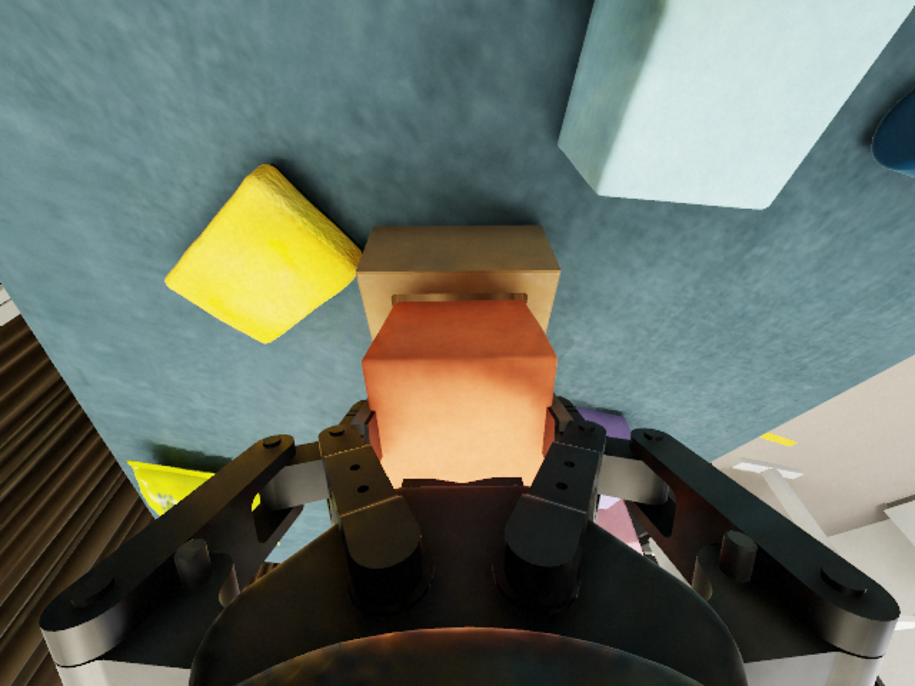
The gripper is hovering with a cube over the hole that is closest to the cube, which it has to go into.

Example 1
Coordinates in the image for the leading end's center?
(460, 357)
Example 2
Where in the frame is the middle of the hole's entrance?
(459, 343)
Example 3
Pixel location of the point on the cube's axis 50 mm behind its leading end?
(461, 407)
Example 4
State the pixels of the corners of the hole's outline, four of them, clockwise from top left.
(390, 294), (528, 292), (513, 381), (405, 382)
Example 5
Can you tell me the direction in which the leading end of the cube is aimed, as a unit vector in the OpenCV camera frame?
[0.00, -0.41, 0.91]
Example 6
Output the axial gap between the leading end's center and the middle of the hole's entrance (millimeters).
12 mm
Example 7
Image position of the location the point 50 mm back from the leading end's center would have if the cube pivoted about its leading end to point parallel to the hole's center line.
(462, 433)
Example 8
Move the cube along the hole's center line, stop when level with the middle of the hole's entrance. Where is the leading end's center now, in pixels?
(460, 342)
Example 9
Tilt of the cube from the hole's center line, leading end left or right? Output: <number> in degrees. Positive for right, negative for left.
0
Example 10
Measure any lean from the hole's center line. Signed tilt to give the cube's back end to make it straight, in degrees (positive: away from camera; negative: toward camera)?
+19°
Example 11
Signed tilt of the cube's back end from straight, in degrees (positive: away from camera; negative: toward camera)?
-19°
